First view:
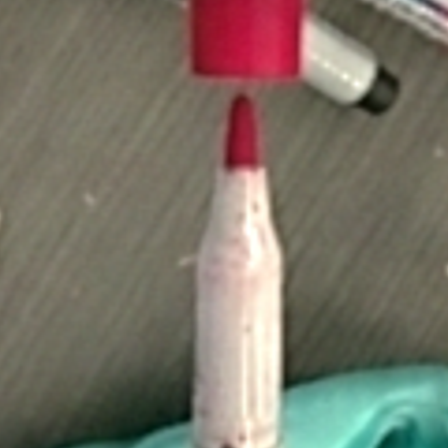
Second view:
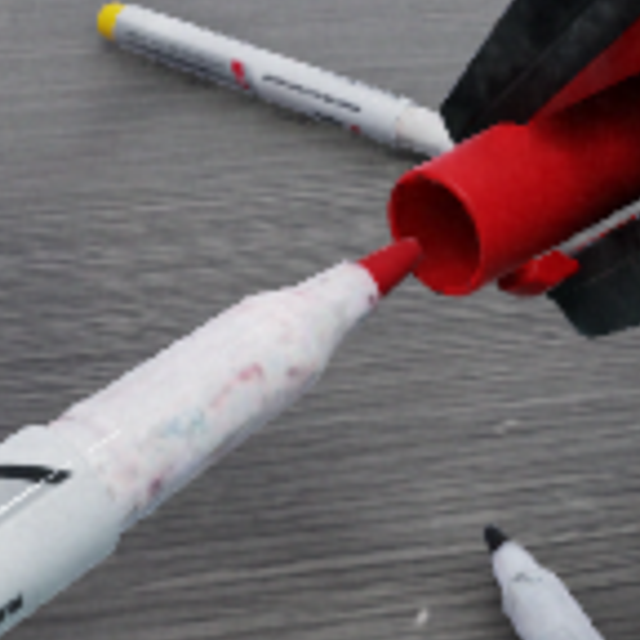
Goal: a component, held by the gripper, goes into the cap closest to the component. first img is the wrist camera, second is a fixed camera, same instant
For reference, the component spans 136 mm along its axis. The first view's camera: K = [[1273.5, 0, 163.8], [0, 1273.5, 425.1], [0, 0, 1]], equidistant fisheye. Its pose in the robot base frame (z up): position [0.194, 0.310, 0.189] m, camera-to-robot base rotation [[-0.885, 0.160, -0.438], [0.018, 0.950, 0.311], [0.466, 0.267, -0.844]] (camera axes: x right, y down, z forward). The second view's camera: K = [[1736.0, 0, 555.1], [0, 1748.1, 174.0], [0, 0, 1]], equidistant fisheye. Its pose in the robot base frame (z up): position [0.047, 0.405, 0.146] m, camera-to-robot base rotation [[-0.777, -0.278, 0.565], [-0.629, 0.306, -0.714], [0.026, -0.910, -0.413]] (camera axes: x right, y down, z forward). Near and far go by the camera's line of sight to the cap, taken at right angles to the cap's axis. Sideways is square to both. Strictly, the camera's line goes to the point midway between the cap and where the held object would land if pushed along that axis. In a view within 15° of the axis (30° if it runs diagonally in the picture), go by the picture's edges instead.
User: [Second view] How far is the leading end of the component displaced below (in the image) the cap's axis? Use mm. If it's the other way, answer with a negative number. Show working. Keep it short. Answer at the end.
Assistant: Leading end at (418, 246), cap at (434, 235)
Gap along the axis ≈ 1.7 mm
Pushed straight in, it lands at (433, 238)
Its miss has a component of 1.7 px toward the bottom of the picture
Scale that way ≈ 12.77 px/mm
Offset = 1.7 / 12.77 = 0.1 mm
Final answer: 0.1

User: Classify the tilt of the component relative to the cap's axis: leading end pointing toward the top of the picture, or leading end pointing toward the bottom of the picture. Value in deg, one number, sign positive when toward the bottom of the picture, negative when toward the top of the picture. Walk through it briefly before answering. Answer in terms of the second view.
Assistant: Leading end at (418, 246)
30 mm back along its center line: (135, 443)
If it were straight, that would be at (118, 407)
The difference has a component of 39.7 px toward the bottom of the picture
At about 14.83 px/mm, that's 39.7 / 14.83 = 2.7 mm
Its back end leans asin(2.7 / 30) = 5° that way, so its leading end points toward the top of the picture
Final answer: -5
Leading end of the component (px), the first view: (242, 93)
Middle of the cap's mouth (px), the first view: (245, 75)
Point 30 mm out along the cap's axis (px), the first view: (241, 377)
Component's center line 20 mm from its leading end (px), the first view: (239, 291)
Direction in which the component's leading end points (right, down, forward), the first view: [0.00, -0.91, -0.42]
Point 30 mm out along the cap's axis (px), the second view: (138, 394)
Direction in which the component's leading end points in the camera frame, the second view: [0.59, -0.42, 0.69]
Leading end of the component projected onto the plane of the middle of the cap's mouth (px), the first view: (242, 75)

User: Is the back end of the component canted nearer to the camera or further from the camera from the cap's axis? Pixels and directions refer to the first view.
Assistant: Further

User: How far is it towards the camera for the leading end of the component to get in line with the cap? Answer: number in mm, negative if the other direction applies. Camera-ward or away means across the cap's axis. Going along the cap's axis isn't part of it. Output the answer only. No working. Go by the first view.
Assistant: 0.2
